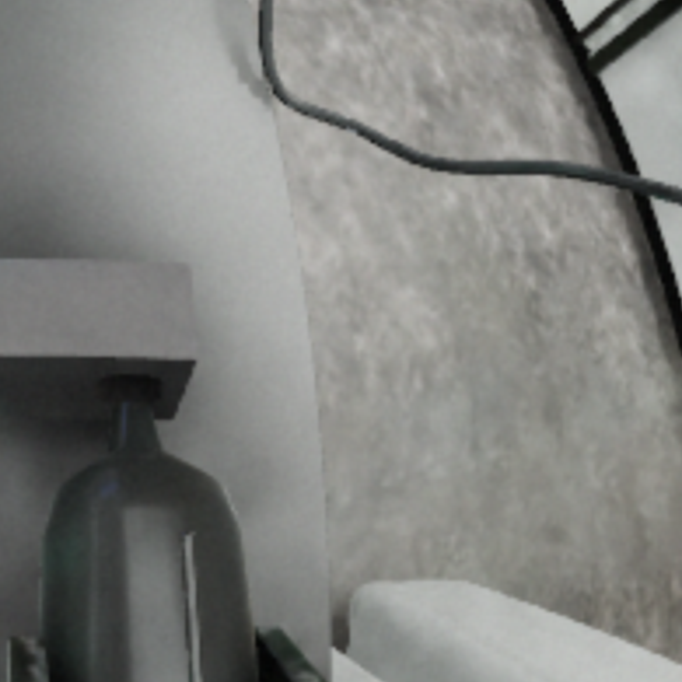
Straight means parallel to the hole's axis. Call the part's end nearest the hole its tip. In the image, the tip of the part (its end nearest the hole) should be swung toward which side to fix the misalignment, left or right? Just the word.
right

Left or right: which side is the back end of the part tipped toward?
Right

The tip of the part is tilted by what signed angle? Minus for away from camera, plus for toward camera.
-8°
